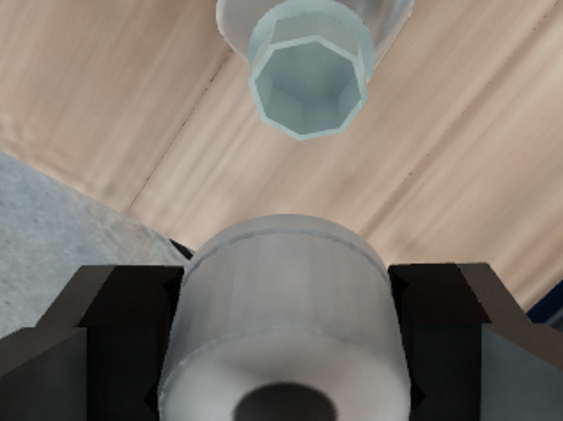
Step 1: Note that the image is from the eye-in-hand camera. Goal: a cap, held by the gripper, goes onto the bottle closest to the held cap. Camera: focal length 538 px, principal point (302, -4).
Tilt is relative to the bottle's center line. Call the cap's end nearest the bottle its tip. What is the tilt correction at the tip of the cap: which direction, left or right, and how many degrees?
Right, 4°
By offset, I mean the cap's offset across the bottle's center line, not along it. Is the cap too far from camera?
Yes
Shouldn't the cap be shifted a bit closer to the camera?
Yes
